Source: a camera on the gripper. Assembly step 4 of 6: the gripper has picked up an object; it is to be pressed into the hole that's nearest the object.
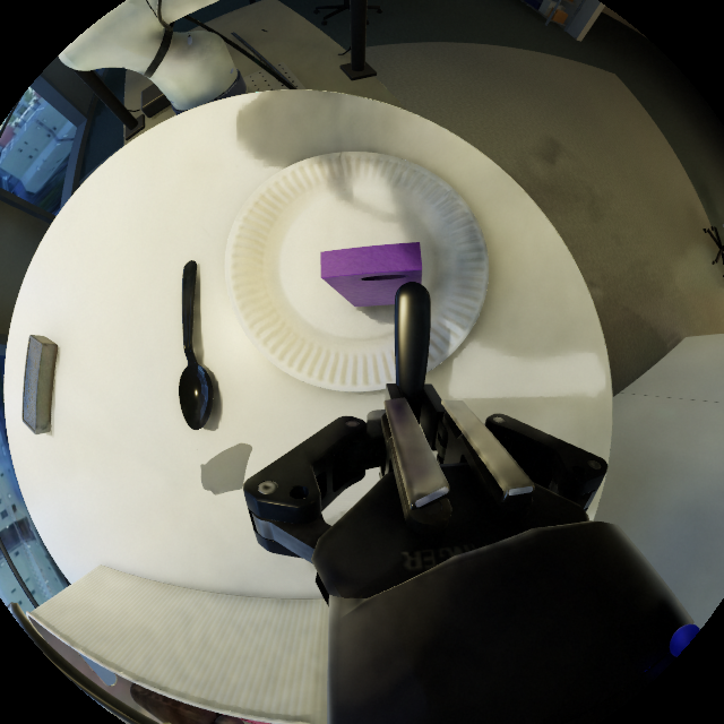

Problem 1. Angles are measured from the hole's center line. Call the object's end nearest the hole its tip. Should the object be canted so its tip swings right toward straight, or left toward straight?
Left
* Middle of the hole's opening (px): [383, 277]
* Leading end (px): [412, 282]
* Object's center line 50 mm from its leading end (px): [411, 371]
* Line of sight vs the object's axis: 75.1 deg
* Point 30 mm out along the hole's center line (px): [386, 330]
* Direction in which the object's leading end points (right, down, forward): [0.03, -1.00, -0.01]
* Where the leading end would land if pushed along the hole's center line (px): [412, 277]
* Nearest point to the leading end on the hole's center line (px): [383, 282]
